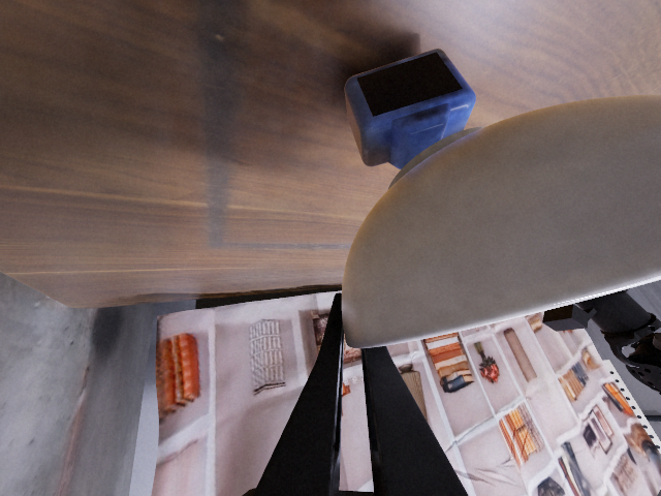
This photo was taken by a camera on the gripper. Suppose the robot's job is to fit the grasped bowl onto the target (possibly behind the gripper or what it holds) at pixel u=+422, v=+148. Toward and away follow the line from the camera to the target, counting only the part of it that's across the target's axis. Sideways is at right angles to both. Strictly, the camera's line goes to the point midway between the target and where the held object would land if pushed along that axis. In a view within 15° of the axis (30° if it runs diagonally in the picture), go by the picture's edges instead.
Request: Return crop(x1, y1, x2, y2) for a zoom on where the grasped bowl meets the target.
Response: crop(300, 90, 600, 390)
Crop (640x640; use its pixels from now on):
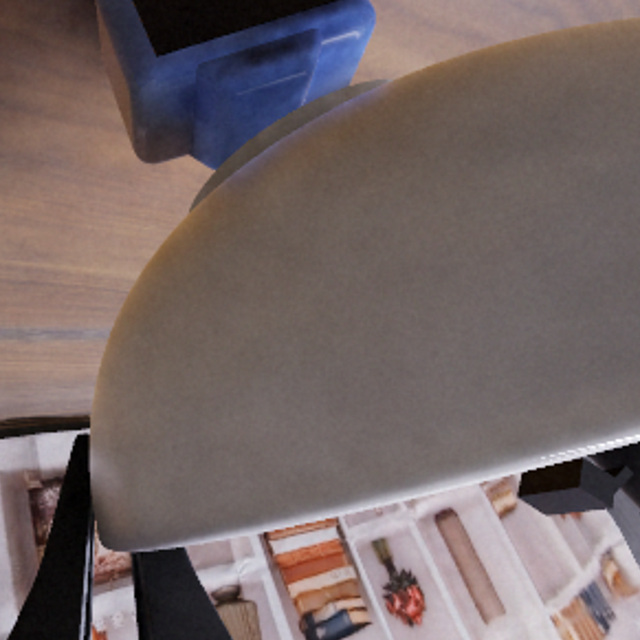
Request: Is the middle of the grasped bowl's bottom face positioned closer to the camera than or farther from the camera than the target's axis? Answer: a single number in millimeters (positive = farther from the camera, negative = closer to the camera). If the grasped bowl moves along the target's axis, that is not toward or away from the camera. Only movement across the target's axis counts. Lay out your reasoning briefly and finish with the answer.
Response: Leading end at (294, 178), target at (262, 125)
Gap along the axis ≈ 22.9 mm
Pushed straight on, it lands at (259, 112)
Its miss has a component of 11.9 px closer to the camera
Scale that way ≈ 2.38 px/mm
Offset = 11.9 / 2.38 = 5.0 mm
Final answer: -5.0
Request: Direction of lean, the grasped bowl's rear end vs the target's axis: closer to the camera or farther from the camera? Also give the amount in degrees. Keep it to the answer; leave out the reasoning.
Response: 7 degrees farther
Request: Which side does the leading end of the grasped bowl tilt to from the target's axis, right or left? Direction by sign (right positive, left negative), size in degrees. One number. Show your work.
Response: Leading end at (294, 178)
50 mm back along its center line: (404, 366)
If it were straight, that would be at (395, 365)
The difference has a component of 7.8 px right
At about 5.73 px/mm, that's 7.8 / 5.73 = 1.4 mm
Its rear end leans asin(1.4 / 50) = 2° that way, so its leading end points left
Final answer: -2
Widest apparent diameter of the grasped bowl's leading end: 269 px
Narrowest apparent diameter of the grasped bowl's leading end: 98 px
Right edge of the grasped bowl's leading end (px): (421, 101)
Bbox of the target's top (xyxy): [216, 63, 319, 174]
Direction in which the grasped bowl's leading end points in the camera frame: [-0.30, -0.89, 0.33]
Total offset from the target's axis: 5.1 mm
